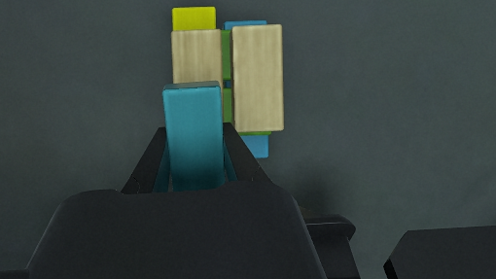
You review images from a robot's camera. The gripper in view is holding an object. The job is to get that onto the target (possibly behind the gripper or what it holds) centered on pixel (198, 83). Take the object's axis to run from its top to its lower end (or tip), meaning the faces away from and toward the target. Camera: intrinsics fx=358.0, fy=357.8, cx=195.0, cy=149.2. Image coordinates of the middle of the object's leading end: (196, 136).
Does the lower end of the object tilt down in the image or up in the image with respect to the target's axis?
Up
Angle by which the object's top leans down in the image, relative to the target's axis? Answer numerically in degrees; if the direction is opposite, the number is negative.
14
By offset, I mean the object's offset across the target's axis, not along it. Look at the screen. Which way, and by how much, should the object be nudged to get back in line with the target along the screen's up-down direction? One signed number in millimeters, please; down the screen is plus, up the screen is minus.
-27.0 mm
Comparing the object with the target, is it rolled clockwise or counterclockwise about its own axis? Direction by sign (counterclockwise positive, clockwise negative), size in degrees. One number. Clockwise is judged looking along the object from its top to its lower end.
2
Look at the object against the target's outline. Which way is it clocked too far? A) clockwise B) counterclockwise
B
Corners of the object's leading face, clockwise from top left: (164, 83), (219, 79), (224, 183), (175, 186)
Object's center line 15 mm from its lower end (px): (195, 146)
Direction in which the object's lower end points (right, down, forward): [0.01, -0.36, 0.93]
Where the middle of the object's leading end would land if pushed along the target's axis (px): (196, 134)
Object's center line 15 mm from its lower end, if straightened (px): (196, 138)
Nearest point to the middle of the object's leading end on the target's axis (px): (198, 82)
